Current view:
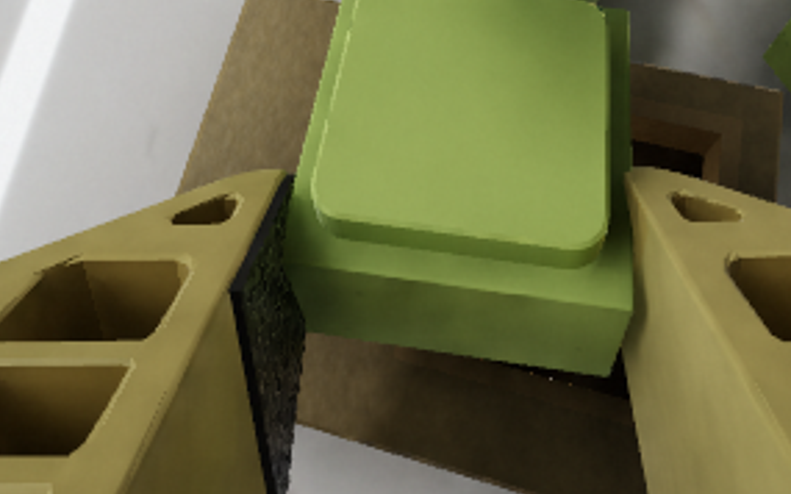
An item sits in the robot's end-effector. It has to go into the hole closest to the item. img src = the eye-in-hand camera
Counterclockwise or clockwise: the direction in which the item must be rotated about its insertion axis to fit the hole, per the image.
clockwise
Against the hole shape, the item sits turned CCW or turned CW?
CCW
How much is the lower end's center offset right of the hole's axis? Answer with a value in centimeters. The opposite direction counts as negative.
-1.24
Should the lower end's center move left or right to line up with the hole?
right
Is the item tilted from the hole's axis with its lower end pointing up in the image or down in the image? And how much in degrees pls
down, 16 deg
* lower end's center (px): (468, 205)
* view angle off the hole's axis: 8 deg
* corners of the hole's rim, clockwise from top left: (474, 80), (722, 133), (696, 420), (416, 341)
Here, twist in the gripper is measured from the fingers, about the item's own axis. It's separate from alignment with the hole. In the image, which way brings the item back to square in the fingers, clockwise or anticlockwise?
anticlockwise
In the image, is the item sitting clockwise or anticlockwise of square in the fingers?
clockwise
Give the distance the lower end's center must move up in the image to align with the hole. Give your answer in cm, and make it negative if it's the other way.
-0.18
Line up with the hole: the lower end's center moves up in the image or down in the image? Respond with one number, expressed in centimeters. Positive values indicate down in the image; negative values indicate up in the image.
0.18
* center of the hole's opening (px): (574, 233)
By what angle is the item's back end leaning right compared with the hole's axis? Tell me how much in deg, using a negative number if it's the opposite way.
4
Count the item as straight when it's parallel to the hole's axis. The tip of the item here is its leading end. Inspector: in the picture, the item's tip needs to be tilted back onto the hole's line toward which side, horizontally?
Right
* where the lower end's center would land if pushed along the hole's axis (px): (473, 219)
